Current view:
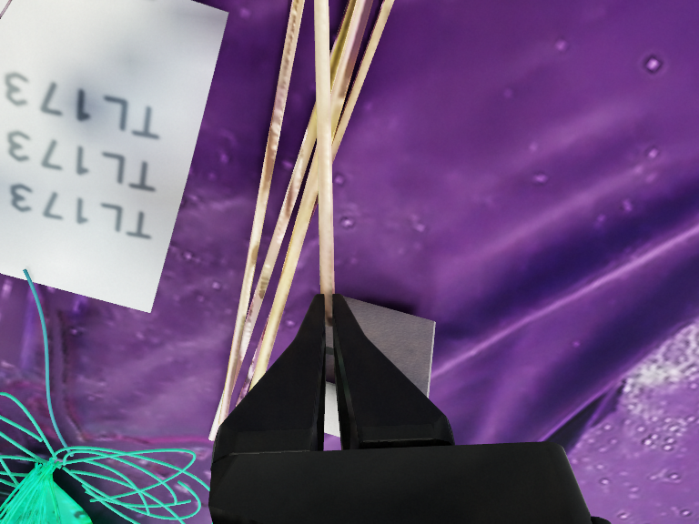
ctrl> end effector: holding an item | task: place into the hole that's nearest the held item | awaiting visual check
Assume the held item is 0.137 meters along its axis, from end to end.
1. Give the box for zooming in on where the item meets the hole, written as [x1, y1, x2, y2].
[280, 260, 430, 410]
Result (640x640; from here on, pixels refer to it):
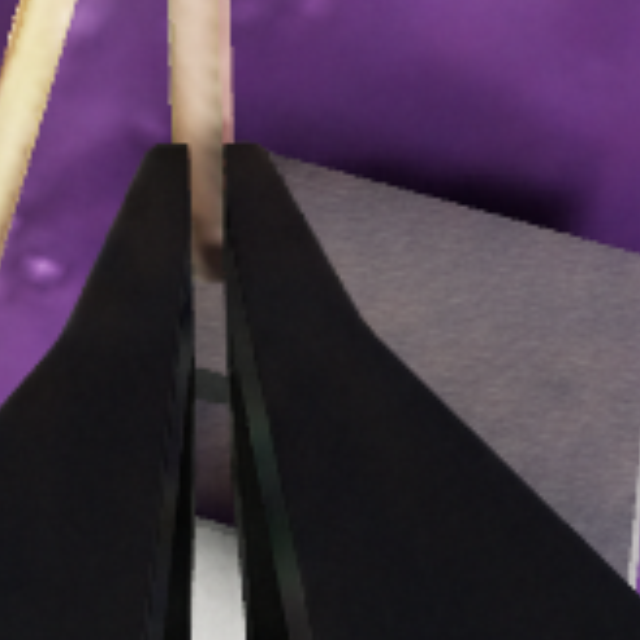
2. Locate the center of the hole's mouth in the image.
[206, 385]
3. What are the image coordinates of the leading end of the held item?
[205, 271]
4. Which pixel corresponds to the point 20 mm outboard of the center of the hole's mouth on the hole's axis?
[249, 193]
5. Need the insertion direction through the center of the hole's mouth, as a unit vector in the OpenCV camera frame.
[-0.19, 0.86, 0.48]
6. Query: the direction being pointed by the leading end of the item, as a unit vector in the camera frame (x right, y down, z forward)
[-0.01, 0.82, 0.57]
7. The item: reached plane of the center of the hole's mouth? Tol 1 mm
no
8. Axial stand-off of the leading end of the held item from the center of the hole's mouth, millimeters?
11.6 mm
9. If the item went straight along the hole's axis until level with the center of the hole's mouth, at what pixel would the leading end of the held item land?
[181, 379]
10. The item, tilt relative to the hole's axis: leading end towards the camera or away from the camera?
away
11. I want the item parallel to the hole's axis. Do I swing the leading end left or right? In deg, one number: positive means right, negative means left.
-10
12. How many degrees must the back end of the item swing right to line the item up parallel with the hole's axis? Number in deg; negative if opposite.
10
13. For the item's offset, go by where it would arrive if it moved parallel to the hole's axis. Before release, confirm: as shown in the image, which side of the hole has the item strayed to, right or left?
Left
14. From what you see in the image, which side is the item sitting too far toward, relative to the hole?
The left
